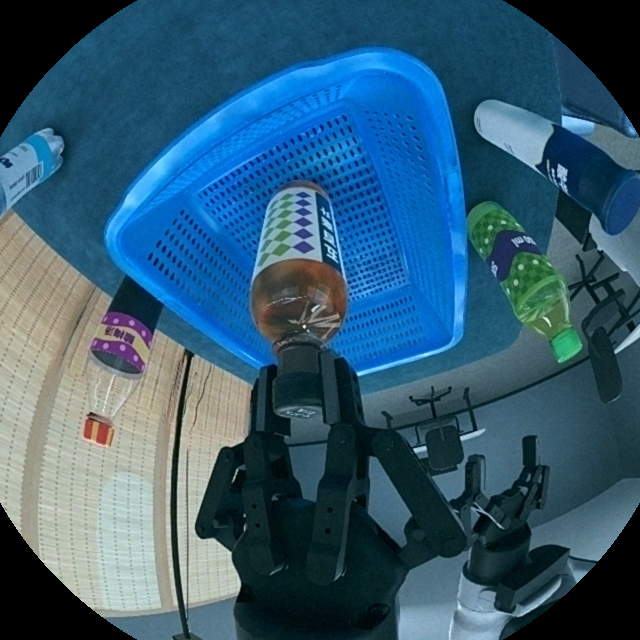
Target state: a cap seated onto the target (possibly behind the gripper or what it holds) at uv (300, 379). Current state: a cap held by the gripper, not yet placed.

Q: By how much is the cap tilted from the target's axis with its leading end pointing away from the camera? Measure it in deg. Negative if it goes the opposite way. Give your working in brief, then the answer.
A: Leading end at (301, 382)
10 mm back along its center line: (302, 400)
If it were straight, that would be at (302, 400)
The difference has a component of 0.1 px away from the camera
At about 0.62 px/mm, that's 0.1 / 0.62 = 0.2 mm
Its tail end leans asin(0.2 / 10) = 1° that way, so its leading end points towards the camera
Answer: -1
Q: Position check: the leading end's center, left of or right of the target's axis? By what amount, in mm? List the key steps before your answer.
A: Leading end at (301, 382), target at (300, 379)
Gap along the axis ≈ 3.0 mm
Pushed straight on, it lands at (301, 377)
Its miss has a component of 1.5 px right
Scale that way ≈ 1.89 px/mm
Offset = 1.5 / 1.89 = 0.8 mm
Answer: 0.8 mm right
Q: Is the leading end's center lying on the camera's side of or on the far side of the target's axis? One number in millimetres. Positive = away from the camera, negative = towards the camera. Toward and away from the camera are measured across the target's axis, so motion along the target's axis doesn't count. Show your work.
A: Leading end at (301, 382), target at (300, 379)
Gap along the axis ≈ 3.0 mm
Pushed straight on, it lands at (301, 377)
Its miss has a component of 2.5 px towards the camera
Scale that way ≈ 0.74 px/mm
Offset = 2.5 / 0.74 = 3.4 mm
Answer: -3.4
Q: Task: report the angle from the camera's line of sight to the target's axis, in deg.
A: 67
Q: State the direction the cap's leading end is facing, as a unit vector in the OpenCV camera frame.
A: [-0.06, -0.82, 0.57]
